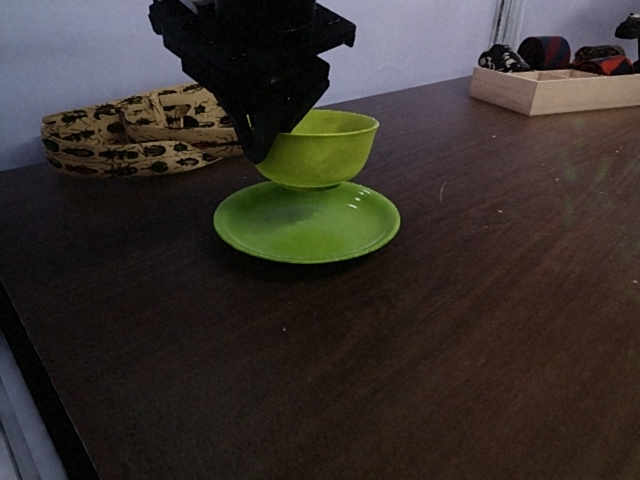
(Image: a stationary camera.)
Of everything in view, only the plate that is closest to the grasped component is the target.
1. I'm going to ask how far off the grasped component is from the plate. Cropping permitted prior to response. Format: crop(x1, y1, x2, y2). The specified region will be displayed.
crop(100, 40, 450, 390)
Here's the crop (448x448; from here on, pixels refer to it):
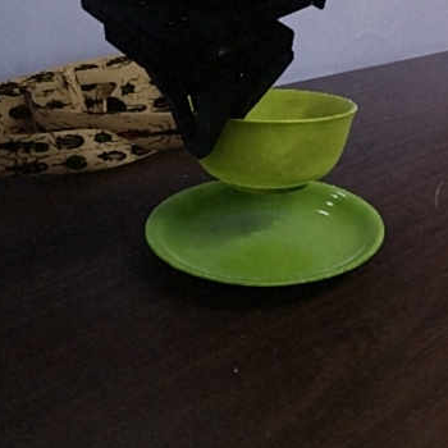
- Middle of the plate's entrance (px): (265, 220)
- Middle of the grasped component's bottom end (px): (267, 180)
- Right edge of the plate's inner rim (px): (375, 220)
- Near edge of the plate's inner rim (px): (265, 279)
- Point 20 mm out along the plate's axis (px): (265, 191)
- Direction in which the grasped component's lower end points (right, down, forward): [-0.02, 0.91, 0.42]
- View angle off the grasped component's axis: 73°
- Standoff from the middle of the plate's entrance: 17.6 mm
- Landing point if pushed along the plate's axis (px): (267, 204)
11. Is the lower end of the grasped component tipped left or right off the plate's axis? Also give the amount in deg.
0°
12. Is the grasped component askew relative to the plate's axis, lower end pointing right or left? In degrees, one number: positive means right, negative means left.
0
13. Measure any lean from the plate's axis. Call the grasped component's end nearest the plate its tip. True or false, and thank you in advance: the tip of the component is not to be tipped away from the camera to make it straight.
False
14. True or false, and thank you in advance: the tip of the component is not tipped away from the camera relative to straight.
True
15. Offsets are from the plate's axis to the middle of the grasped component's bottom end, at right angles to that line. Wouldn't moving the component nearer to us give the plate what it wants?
Yes
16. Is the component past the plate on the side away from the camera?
Yes
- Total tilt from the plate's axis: 5°
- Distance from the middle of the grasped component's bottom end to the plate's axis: 24.3 mm
